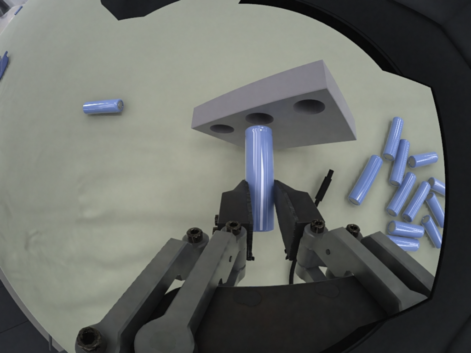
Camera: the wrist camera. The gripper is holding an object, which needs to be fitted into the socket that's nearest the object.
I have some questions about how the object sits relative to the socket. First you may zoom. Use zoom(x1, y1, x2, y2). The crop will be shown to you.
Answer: zoom(180, 80, 330, 230)
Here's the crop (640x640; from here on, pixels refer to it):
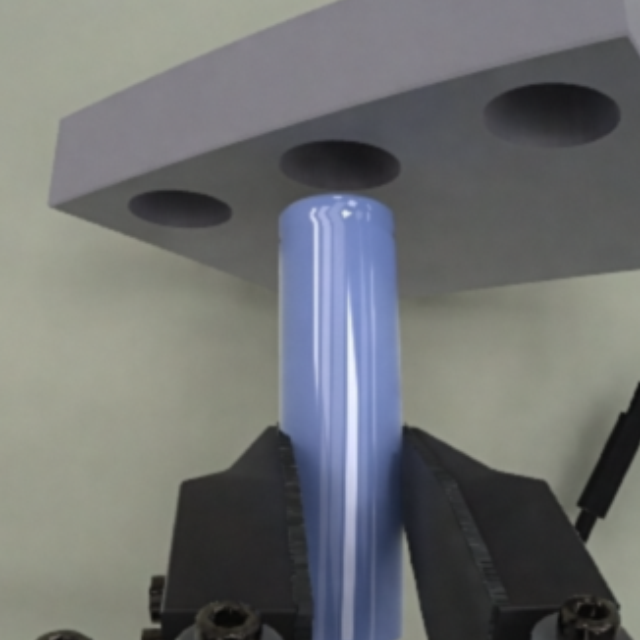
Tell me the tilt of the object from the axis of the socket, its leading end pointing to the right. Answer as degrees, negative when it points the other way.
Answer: -4
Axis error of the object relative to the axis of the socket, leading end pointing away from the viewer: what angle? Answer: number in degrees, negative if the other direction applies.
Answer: +1
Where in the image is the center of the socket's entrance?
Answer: (339, 166)
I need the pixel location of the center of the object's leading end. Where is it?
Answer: (336, 213)
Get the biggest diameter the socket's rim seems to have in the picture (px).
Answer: 123 px
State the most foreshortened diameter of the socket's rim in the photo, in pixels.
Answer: 50 px
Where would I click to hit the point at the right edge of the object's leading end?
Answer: (393, 213)
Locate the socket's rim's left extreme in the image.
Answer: (278, 164)
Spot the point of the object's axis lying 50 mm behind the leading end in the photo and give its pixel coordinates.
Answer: (341, 539)
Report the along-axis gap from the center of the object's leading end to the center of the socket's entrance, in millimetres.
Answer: 8 mm
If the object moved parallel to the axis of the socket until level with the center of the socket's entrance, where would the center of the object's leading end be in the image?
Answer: (337, 167)
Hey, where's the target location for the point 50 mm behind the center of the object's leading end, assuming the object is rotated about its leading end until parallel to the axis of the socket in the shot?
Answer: (319, 539)
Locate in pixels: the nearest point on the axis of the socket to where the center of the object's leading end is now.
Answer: (338, 212)
